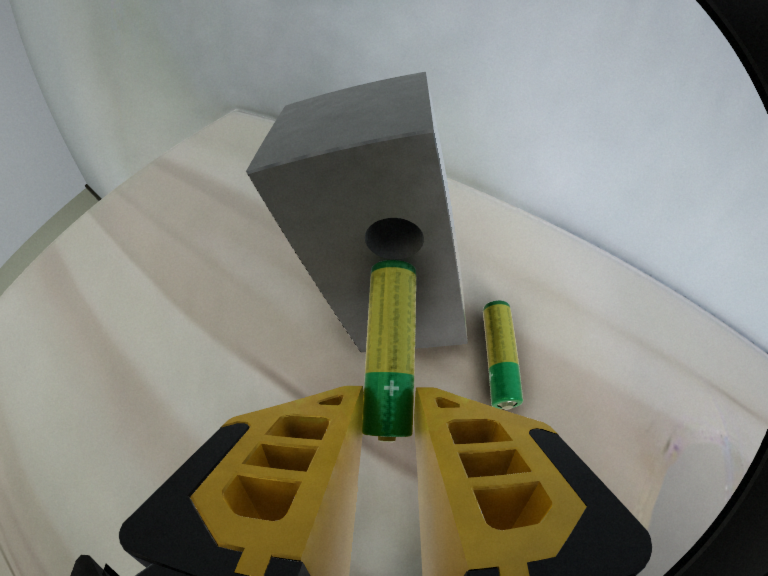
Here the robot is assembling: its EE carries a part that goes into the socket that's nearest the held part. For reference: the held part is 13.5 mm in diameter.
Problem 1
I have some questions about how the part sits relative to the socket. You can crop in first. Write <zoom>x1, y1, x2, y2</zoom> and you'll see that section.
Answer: <zoom>240, 170, 510, 440</zoom>
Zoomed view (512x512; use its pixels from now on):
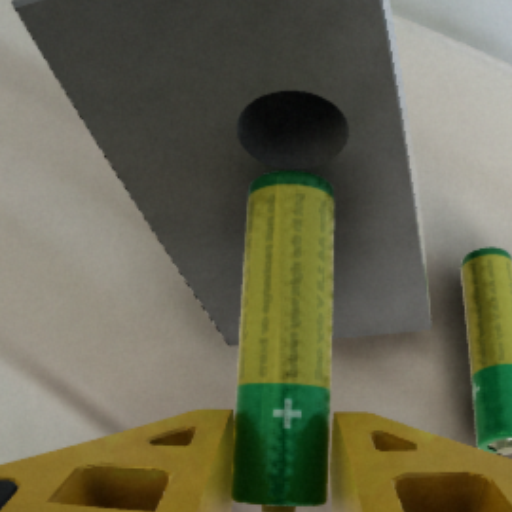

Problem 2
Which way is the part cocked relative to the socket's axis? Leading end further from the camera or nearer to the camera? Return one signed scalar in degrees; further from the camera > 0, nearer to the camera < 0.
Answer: -16

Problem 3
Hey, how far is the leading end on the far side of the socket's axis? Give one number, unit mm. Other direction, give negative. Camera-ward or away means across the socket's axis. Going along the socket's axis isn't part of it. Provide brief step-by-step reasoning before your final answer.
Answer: Leading end at (291, 184), socket at (292, 132)
Gap along the axis ≈ 2.3 mm
Pushed straight in, it lands at (292, 173)
Its miss has a component of 41.0 px further from the camera
Scale that way ≈ 4.36 px/mm
Offset = 41.0 / 4.36 = 9.4 mm
Answer: +9.4
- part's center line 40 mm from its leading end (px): (281, 441)
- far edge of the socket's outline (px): (290, 169)
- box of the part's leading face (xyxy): [248, 165, 334, 200]
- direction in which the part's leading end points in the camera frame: [0.04, -0.93, 0.36]
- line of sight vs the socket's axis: 46°
